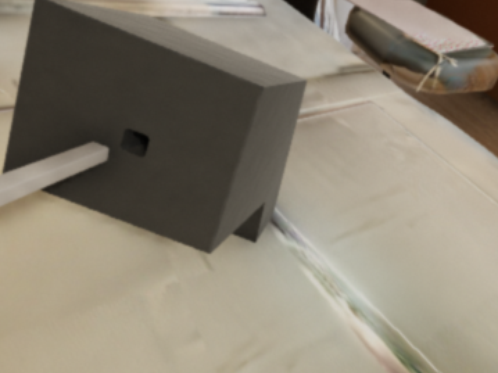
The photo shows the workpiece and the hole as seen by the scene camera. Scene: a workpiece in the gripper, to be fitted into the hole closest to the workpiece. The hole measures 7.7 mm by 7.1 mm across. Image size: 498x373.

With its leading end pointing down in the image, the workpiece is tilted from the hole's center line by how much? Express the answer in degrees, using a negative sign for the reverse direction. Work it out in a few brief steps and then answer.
Leading end at [98, 151]
20 mm back along its center line: [40, 174]
If it were straight, that would be at [40, 168]
The difference has a component of 6.4 px down in the image
At about 4.19 px/mm, that's 6.4 / 4.19 = 1.5 mm
Its back end leans asin(1.5 / 20) = 4° that way, so its leading end points up in the image
So: -4
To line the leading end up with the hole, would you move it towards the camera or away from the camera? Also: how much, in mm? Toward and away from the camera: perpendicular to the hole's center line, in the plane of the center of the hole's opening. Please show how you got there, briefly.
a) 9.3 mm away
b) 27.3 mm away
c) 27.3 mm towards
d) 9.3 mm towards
Leading end at [98, 151], hole at [134, 142]
Gap along the axis ≈ 3.1 mm
Pushed straight in, it lands at [106, 149]
Its miss has a component of 29.1 px away from the camera
Scale that way ≈ 3.14 px/mm
Offset = 29.1 / 3.14 = 9.3 mm
So: d
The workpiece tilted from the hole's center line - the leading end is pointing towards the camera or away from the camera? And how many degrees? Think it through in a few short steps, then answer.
If it were straight, the workpiece would be seen about 39° from end-on
It's seen about 42° from end-on
Its back end leans 42 - 39 = 3° away from the camera, so its leading end points towards the camera
So: towards, 3°
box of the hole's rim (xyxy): [119, 127, 150, 158]
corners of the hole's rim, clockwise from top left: [125, 127], [150, 136], [144, 158], [119, 148]
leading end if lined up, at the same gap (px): [128, 144]
